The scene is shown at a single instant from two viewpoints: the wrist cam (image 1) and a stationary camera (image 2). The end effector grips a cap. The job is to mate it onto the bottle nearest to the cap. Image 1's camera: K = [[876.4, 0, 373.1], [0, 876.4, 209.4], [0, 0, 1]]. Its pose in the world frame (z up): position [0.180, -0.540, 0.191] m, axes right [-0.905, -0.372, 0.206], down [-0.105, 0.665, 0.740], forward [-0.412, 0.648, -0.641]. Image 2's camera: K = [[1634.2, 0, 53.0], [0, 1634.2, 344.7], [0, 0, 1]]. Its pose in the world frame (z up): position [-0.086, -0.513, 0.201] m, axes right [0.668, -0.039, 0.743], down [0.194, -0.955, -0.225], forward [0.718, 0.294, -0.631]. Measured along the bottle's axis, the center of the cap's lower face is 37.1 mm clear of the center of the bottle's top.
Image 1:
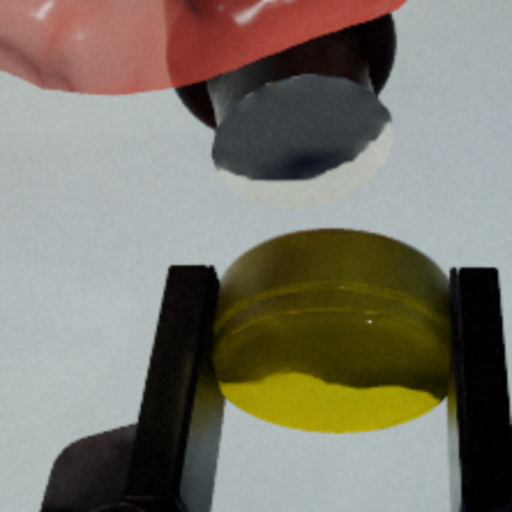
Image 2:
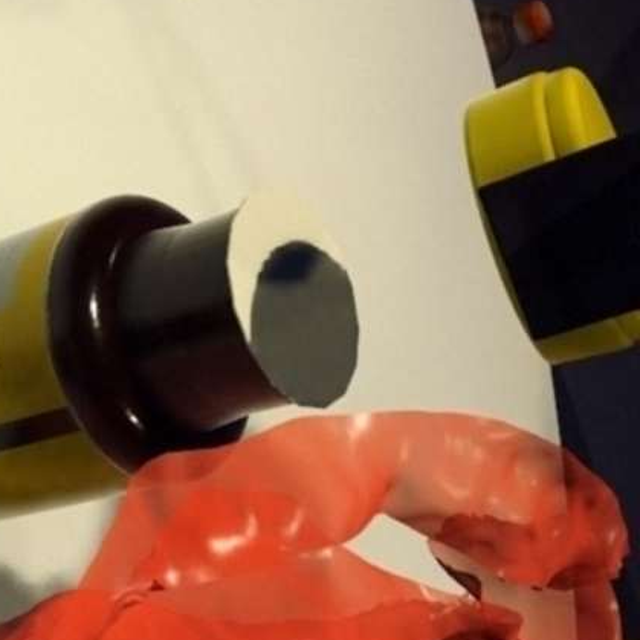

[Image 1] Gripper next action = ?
Tilt the cap's rear end 12.5 deg right, pivoting on its leading end. Then guide it straight on.
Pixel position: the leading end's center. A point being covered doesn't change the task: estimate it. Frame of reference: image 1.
(336, 301)
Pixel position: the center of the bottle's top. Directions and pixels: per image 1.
(304, 147)
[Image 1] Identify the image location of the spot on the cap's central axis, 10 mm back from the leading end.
(334, 352)
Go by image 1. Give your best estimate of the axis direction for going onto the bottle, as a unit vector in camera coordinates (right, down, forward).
[-0.21, -0.74, 0.64]
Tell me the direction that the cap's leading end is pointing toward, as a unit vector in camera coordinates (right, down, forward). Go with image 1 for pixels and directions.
[0.01, -0.77, 0.64]
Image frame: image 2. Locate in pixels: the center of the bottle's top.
(297, 296)
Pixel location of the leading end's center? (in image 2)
(514, 231)
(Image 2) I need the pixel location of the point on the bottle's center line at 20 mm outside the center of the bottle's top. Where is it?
(409, 264)
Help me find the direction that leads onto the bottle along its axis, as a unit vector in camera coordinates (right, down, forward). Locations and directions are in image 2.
[-0.74, 0.22, 0.63]
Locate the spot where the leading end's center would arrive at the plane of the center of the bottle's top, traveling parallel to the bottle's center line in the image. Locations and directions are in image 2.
(297, 294)
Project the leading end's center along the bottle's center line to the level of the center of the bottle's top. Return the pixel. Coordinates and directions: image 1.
(302, 148)
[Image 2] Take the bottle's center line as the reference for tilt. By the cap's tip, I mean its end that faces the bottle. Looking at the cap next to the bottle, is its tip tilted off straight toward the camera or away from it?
Its tip is tilted off toward the camera.
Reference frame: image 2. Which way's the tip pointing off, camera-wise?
Toward the camera.
